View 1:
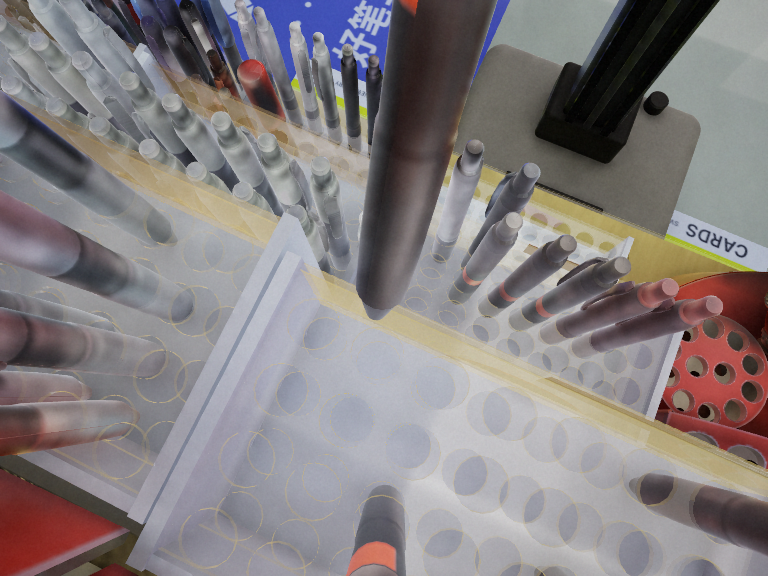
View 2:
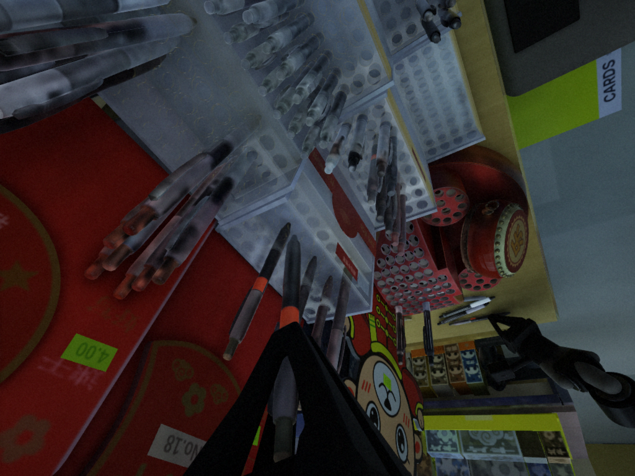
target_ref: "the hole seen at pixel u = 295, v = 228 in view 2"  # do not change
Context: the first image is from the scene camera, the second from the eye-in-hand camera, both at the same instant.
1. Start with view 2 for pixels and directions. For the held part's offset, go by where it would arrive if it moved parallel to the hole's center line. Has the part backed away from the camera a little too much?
No
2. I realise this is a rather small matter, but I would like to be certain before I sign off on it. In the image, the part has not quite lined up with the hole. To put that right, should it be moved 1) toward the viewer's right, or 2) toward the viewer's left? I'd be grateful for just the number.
2
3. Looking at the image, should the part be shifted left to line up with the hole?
Yes
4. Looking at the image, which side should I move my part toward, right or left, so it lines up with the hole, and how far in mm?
Left, 1 mm
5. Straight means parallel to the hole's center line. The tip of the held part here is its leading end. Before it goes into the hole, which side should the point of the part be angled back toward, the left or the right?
It should be angled back toward the right.
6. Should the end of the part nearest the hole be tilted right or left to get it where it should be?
right
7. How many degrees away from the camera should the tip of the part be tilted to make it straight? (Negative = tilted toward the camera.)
-11°
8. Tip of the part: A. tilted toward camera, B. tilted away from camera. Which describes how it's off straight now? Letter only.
B
